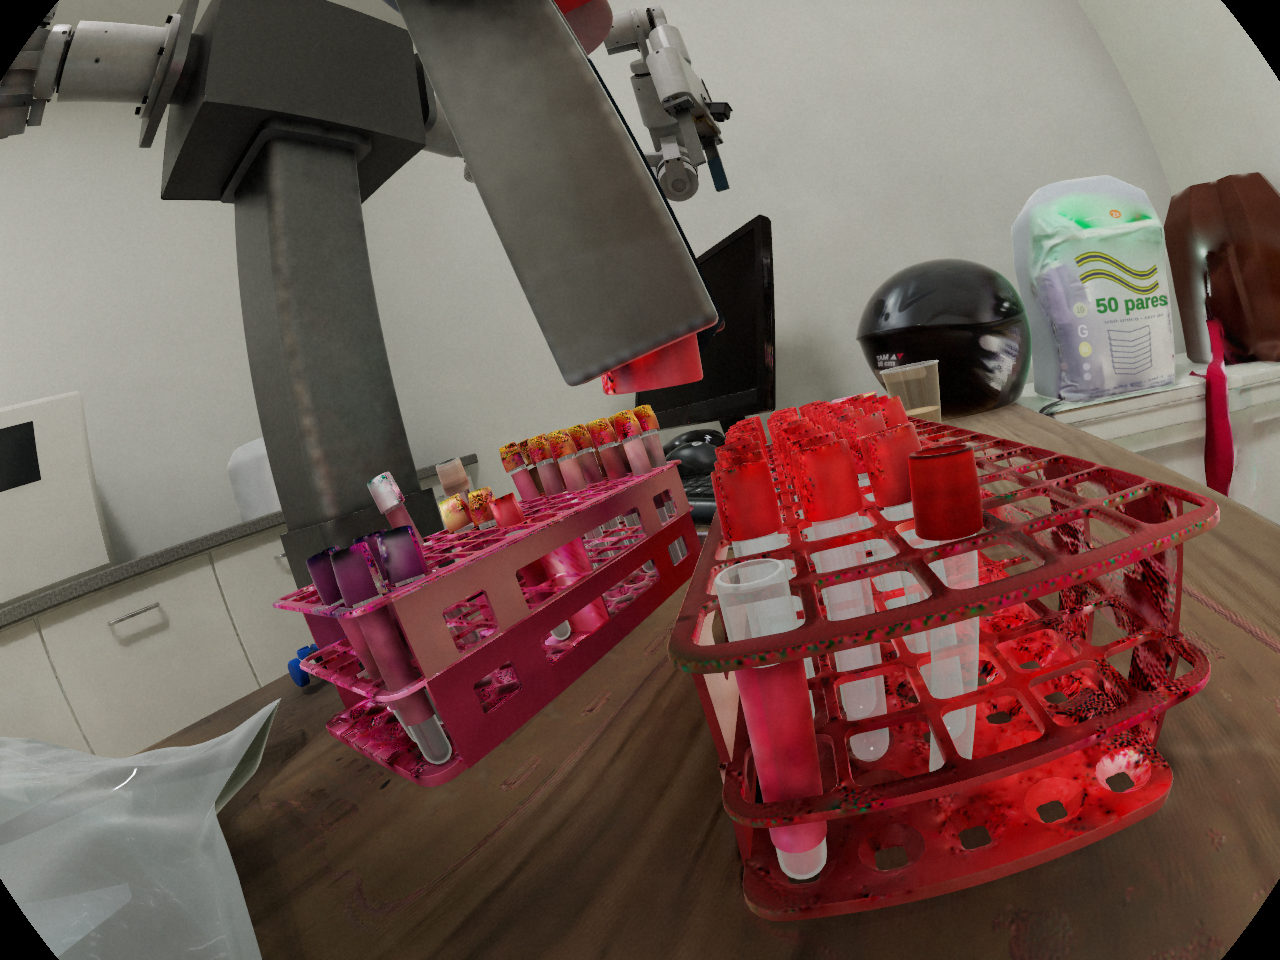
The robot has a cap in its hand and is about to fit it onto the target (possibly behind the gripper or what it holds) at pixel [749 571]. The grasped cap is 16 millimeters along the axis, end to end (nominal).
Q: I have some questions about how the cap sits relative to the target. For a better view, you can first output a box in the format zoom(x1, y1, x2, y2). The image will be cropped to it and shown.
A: zoom(530, 280, 880, 630)
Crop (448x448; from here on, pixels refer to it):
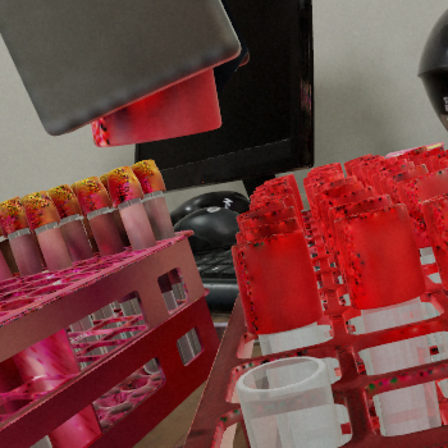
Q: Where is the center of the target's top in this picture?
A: (280, 373)
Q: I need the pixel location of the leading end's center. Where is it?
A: (158, 136)
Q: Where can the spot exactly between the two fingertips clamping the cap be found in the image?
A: (164, 84)
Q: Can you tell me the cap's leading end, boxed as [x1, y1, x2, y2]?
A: [95, 126, 221, 147]
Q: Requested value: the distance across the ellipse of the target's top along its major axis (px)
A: 94
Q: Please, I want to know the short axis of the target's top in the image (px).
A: 31
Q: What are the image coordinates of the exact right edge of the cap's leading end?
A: (222, 126)
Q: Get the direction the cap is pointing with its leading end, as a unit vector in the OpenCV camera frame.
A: [0.17, 0.96, 0.23]
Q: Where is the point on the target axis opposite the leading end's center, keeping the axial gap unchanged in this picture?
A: (219, 121)
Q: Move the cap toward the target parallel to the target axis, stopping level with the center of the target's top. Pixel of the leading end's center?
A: (224, 392)
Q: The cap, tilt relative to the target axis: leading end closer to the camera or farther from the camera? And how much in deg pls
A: 6° farther
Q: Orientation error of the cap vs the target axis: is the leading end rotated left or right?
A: left
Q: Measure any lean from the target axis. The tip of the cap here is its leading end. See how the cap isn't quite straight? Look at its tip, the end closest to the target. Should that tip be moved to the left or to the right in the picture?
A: Right
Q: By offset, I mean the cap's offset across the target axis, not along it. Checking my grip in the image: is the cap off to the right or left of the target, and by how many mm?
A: Left, 7.1 mm
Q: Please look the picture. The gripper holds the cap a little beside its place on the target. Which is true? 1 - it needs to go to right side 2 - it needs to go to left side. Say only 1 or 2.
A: 1
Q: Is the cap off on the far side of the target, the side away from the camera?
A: No
